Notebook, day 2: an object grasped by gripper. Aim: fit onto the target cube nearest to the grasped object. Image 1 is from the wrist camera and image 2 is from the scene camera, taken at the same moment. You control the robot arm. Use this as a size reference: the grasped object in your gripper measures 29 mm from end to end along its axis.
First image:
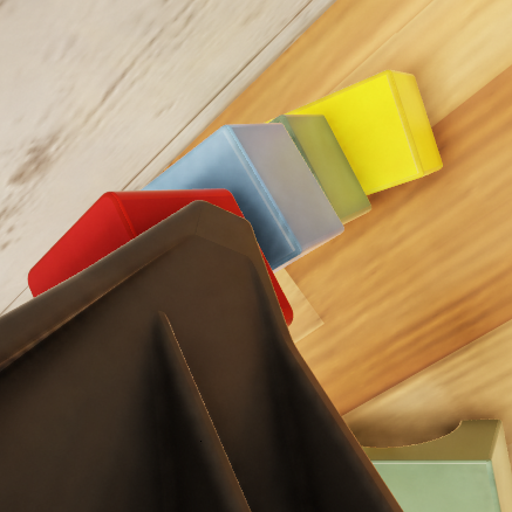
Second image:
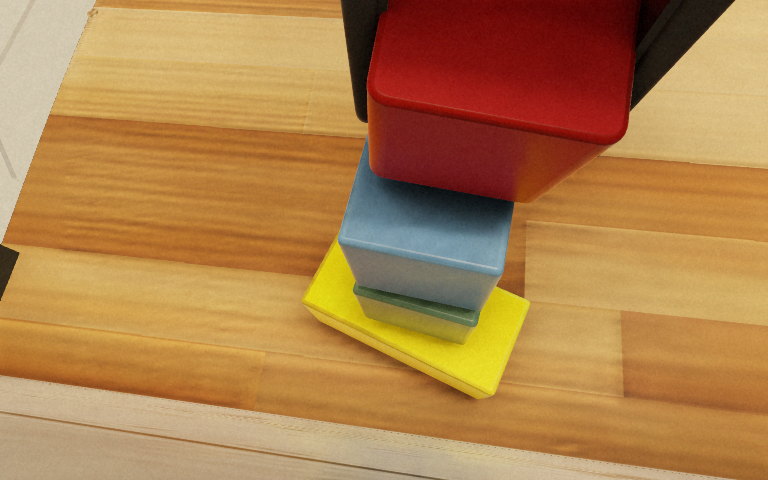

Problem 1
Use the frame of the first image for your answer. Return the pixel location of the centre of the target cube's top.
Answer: [208, 224]

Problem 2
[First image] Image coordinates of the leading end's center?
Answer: [212, 287]

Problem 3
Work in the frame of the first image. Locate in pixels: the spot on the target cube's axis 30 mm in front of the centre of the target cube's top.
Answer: [120, 251]

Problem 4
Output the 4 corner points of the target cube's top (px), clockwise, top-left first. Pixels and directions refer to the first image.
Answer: [125, 200], [224, 122], [301, 251], [193, 317]

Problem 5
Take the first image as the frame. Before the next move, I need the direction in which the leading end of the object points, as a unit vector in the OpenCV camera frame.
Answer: [0.65, -0.12, 0.75]

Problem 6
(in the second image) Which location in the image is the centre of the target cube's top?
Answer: [434, 182]

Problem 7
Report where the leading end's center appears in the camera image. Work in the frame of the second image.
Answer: [465, 111]

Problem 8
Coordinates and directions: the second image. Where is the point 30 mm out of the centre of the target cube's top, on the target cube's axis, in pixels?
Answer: [441, 67]

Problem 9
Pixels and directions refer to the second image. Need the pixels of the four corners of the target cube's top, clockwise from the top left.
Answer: [374, 102], [527, 126], [504, 275], [335, 242]

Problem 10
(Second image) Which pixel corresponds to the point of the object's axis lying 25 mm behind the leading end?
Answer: [503, 25]

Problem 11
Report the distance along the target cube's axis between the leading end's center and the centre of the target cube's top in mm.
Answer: 5.9 mm

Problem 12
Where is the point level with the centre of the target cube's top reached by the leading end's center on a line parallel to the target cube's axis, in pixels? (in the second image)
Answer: [462, 130]

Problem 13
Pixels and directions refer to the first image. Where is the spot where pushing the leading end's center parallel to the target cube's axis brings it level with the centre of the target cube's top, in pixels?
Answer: [226, 280]

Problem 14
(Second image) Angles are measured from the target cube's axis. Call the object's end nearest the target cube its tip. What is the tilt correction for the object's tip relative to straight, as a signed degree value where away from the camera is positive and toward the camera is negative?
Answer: -11°

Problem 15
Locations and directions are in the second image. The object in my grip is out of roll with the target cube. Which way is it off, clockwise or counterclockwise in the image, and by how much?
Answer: Counterclockwise, by 2°.

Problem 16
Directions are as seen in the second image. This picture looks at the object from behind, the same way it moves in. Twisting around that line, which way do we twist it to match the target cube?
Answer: Clockwise.

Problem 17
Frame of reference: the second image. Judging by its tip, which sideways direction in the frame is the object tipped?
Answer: Left

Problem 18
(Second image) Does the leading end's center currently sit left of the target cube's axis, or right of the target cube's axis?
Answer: Right

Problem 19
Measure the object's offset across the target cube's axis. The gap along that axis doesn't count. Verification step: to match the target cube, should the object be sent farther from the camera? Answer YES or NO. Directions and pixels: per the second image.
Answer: NO

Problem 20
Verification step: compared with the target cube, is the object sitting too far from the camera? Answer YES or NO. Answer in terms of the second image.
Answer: YES

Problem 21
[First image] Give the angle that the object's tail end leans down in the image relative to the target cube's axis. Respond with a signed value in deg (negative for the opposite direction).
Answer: -9
